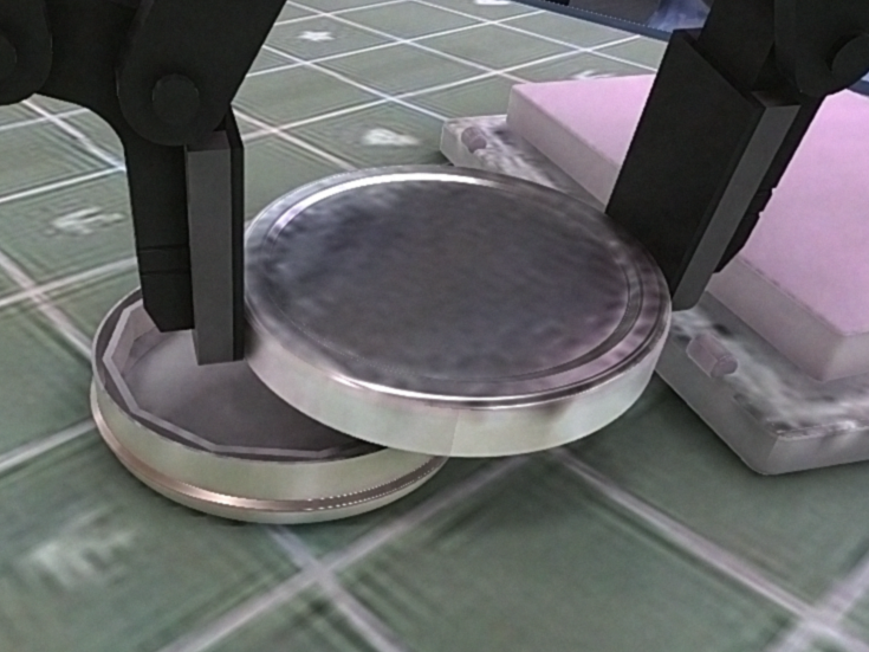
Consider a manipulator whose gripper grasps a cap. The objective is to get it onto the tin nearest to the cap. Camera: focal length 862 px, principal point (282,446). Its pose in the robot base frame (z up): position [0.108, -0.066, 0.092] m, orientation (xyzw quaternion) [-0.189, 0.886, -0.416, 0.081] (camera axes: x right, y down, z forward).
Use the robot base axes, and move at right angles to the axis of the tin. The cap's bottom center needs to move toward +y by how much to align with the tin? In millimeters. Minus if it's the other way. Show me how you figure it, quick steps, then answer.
Move to the right ≈ -25.0 mm, along [-0.95, -0.30, 0.00]
Move away from the viewer ≈ 0.3 mm, along [0.30, -0.95, 0.00]
y: -25.0 × -0.3 + 0.3 × -0.95 = 7.2 mm
Answer: 7.2

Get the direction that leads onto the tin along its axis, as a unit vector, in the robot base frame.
[0.00, 0.00, -1.00]

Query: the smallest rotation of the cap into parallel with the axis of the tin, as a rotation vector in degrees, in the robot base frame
[4, 2, 0]

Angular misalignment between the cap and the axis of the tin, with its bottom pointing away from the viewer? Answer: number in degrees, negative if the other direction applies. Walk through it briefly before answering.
Bottom at (438,310)
10 mm back along its center line: (447,256)
If it were straight, that would be at (447,254)
The difference has a component of 2.4 px toward the viewer
At about 3.07 px/mm, that's 2.4 / 3.07 = 0.8 mm
Its tail end leans asin(0.8 / 10) = 5° that way, so its bottom points away from the viewer
Answer: 5

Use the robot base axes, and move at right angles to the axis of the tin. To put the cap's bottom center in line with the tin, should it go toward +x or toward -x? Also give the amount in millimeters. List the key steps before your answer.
Move to the right ≈ -25.0 mm, along [-0.95, -0.30, 0.00]
Move away from the viewer ≈ 0.3 mm, along [0.30, -0.95, 0.00]
x: -25.0 × -0.95 + 0.3 × 0.3 = 23.8 mm
Answer: +x, 23.8 mm
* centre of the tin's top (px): (283,340)
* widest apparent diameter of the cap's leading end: 427 px
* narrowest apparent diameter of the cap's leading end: 247 px
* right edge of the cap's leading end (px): (651,326)
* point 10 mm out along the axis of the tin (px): (284,287)
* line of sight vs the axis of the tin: 57°
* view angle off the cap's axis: 55°
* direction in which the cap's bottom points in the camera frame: [-0.01, 0.72, 0.70]
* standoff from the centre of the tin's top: 7.9 mm
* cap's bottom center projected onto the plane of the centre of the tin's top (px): (432,352)
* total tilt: 5°
